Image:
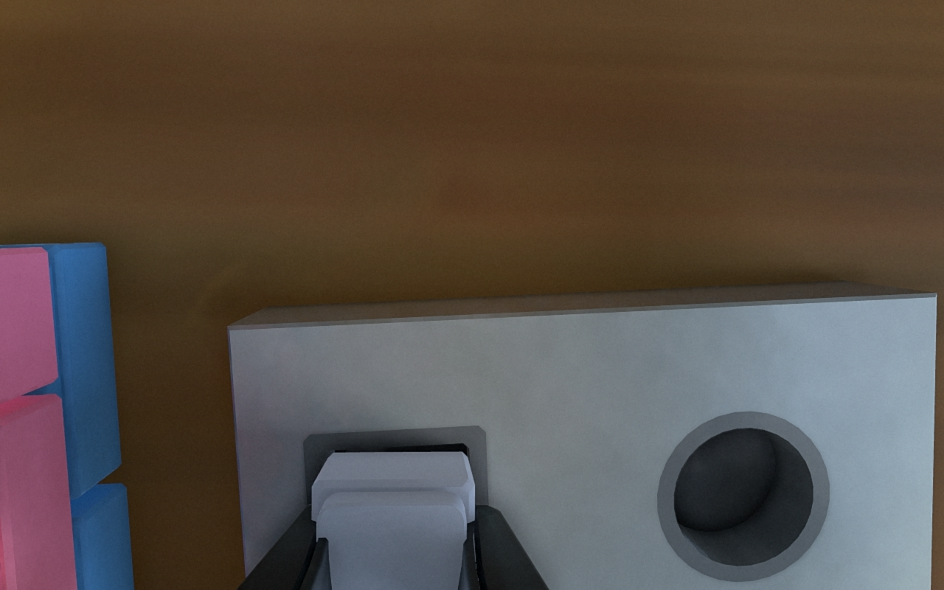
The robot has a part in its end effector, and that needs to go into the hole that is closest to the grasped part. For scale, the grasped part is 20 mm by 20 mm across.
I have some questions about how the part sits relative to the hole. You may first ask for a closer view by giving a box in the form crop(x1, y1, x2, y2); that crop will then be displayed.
crop(240, 280, 550, 590)
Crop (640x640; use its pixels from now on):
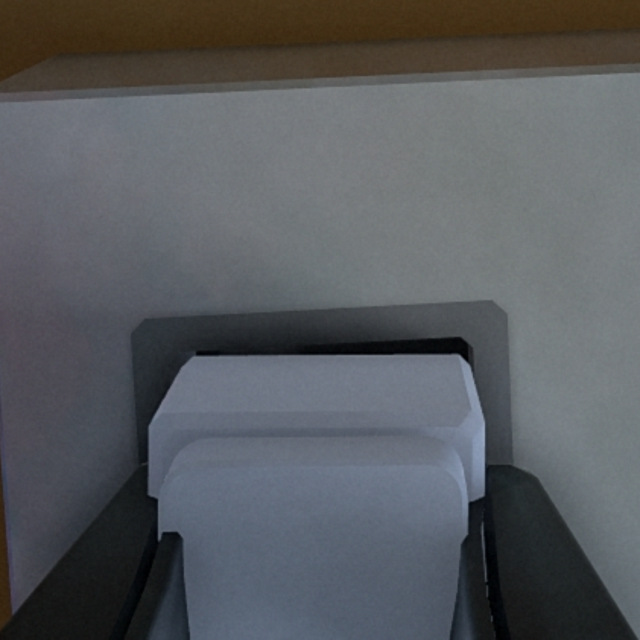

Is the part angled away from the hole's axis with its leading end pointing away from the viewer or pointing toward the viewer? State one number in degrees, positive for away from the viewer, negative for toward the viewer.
5

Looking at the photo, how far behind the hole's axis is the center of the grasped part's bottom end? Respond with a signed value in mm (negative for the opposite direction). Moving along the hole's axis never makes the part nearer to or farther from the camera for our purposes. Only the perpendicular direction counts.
-0.3

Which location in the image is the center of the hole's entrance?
(328, 491)

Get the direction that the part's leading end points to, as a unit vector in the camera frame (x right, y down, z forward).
[-0.07, -0.01, 1.00]

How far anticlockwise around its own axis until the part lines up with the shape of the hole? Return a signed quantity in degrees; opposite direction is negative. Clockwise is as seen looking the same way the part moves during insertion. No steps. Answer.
3

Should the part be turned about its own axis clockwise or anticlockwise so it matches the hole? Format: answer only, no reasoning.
Anticlockwise

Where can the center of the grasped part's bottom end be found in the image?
(325, 497)

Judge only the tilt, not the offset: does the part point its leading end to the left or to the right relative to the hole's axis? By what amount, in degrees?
0 deg

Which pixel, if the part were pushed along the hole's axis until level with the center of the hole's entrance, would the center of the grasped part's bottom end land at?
(327, 487)

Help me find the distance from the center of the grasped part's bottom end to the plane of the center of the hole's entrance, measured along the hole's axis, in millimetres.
1.8

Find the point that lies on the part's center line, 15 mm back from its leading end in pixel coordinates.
(317, 577)
